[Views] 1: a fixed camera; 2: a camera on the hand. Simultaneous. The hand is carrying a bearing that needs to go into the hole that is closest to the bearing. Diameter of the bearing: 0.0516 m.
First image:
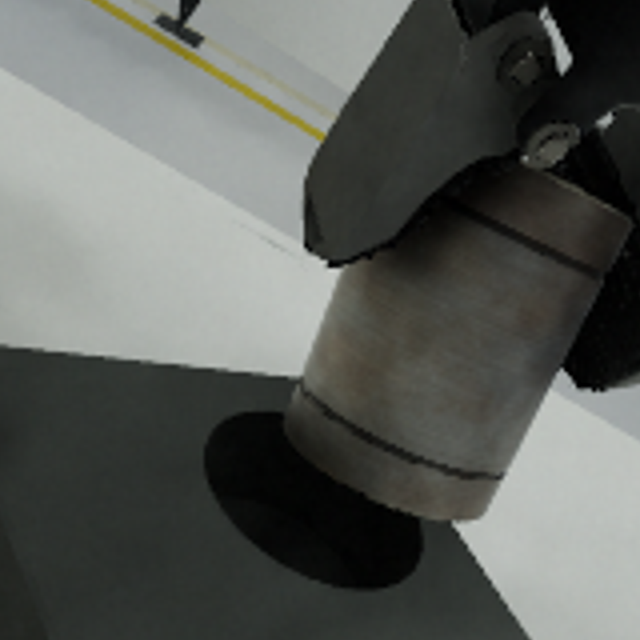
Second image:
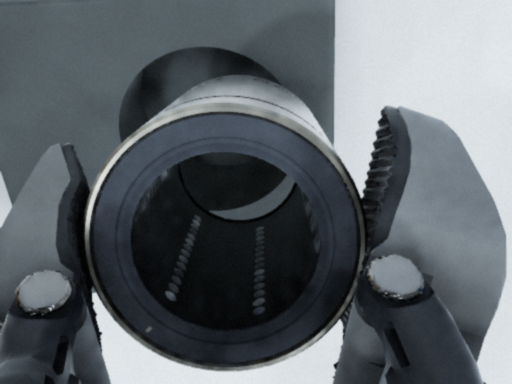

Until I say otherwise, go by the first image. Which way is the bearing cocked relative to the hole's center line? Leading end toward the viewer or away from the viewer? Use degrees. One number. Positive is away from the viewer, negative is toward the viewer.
-13
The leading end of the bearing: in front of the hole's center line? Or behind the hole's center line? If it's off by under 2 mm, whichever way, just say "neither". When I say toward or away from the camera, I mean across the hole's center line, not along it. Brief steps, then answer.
The first image: leading end at (387, 464), hole at (320, 495)
The second image: leading end at (239, 163), hole at (208, 135)
Let g be the gap along the axis, d the offset away from the first image's camera, and s the offset to the right in the first image
s ≈ 8.8 mm
In the first image it looks 14.6 mm out along the axis: 0.82 g + 0.58 d - 0.02 s = 14.6
In the second image it looks 5.4 mm out along the axis: 0.46 g - 0.75 d + 0.47 s = 5.4
Solving: g = 13.4 mm, d = 6.5 mm
So: behind
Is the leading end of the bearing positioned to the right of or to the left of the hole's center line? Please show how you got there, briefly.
Leading end at (387, 464), hole at (320, 495)
Gap along the axis ≈ 13.5 mm
Pushed straight in, it lands at (359, 503)
Its miss has a component of 37.1 px to the right
Scale that way ≈ 4.21 px/mm
Offset = 37.1 / 4.21 = 8.8 mm
So: right
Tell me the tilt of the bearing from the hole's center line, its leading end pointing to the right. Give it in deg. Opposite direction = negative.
11
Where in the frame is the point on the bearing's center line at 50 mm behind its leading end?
(478, 259)
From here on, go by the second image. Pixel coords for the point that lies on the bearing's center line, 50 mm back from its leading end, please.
(230, 214)
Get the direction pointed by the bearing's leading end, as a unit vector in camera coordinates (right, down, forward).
[0.01, -0.26, 0.96]
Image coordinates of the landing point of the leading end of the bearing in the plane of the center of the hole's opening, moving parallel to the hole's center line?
(242, 142)
